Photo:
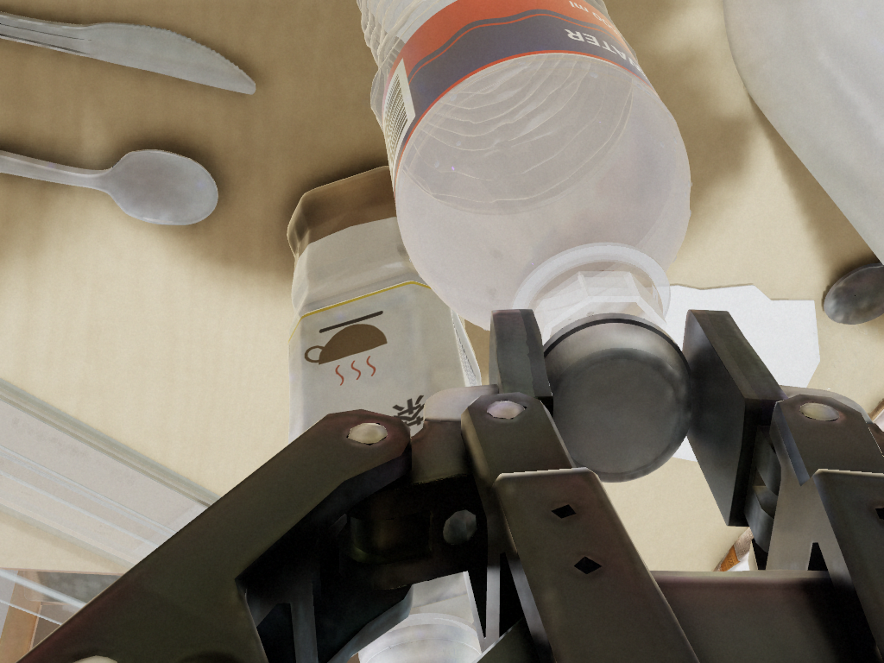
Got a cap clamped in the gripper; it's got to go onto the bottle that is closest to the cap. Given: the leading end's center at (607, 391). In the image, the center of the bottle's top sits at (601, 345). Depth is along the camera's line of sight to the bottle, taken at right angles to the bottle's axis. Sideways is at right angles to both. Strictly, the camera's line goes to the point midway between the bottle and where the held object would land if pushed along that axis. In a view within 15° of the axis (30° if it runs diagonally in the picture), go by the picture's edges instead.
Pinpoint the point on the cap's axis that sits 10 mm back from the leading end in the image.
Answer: (615, 414)

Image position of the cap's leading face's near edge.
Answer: (580, 317)

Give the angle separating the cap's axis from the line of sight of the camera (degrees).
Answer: 24.2

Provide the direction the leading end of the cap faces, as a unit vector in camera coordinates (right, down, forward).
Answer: [0.03, -0.33, 0.94]

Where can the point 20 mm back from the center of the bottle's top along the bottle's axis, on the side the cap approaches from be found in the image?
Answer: (631, 425)

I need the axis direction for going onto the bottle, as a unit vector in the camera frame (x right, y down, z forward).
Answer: [-0.12, -0.66, 0.74]

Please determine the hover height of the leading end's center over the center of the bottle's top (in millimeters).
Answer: 7.4

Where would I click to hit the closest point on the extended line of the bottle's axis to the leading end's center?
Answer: (612, 373)

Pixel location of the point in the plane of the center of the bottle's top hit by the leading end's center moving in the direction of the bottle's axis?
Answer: (597, 363)

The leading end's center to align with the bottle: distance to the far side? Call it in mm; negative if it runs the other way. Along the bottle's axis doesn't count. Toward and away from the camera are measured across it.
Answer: -4.2

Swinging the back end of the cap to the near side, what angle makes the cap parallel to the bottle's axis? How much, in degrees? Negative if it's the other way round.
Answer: -24.3

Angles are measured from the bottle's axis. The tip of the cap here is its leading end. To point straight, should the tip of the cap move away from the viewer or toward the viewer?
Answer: toward

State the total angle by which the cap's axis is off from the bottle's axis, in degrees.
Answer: 24.3

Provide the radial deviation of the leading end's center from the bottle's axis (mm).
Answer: 4.6
